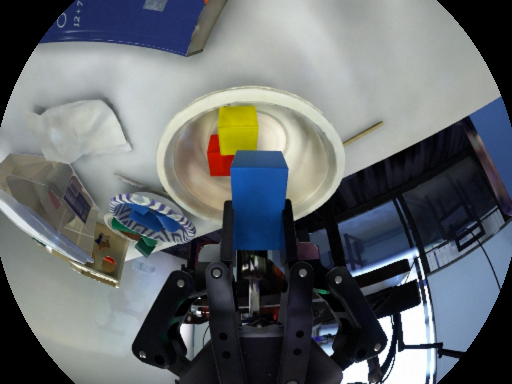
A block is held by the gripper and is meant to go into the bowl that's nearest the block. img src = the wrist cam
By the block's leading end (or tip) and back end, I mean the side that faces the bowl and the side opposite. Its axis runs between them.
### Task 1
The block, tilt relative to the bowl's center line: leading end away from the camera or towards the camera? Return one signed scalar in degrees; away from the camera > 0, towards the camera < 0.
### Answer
22
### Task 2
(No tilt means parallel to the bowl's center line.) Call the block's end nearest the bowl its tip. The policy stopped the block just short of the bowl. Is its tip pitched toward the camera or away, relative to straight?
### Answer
Its tip is pitched away from the camera.
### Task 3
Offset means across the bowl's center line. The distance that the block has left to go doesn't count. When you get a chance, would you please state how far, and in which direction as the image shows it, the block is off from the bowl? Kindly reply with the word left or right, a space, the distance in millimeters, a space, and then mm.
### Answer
right 6.5 mm
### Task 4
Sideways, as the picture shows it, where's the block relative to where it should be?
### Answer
Too far right
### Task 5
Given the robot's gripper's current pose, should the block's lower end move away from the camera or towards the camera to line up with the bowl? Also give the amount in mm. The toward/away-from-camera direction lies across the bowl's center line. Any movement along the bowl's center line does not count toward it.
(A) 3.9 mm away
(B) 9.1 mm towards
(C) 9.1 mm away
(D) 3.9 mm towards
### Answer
C
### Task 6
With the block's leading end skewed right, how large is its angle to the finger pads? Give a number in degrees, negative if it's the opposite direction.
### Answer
2
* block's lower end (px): [258, 190]
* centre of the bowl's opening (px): [249, 184]
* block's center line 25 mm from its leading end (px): [258, 211]
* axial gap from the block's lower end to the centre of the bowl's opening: 13.7 mm
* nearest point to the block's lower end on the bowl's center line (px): [249, 198]
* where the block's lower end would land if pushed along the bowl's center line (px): [257, 176]
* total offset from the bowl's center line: 11.1 mm
